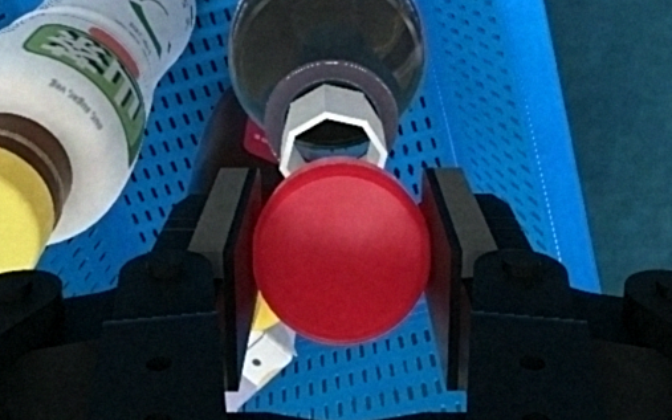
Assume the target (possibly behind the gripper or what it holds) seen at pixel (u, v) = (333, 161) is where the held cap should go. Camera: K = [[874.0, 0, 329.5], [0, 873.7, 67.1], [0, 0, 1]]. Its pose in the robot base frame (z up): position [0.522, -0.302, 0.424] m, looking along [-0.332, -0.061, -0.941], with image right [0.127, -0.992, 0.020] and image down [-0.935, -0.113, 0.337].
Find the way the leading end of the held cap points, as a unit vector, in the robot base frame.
[-0.37, -0.07, -0.93]
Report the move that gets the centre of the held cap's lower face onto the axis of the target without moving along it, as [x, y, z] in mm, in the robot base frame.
[-2.8, 0.0, 0.0]
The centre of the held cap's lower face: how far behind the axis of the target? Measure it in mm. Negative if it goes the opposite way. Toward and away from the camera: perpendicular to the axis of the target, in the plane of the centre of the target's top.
-3
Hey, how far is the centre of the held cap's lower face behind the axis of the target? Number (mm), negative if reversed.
-3
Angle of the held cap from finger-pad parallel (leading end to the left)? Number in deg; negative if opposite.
0
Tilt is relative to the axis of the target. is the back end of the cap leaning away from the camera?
no
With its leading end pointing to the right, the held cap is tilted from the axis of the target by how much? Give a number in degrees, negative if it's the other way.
0
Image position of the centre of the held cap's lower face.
(340, 236)
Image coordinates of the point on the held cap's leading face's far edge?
(344, 317)
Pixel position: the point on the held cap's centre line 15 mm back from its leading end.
(341, 250)
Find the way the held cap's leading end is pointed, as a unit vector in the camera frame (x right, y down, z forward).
[0.00, 0.04, 1.00]
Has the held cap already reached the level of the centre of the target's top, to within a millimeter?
no
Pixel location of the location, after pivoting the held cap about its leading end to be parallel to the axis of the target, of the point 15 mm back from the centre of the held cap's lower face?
(343, 282)
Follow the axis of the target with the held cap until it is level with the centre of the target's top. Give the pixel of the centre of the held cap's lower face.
(335, 150)
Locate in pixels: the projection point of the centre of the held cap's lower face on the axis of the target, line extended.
(338, 249)
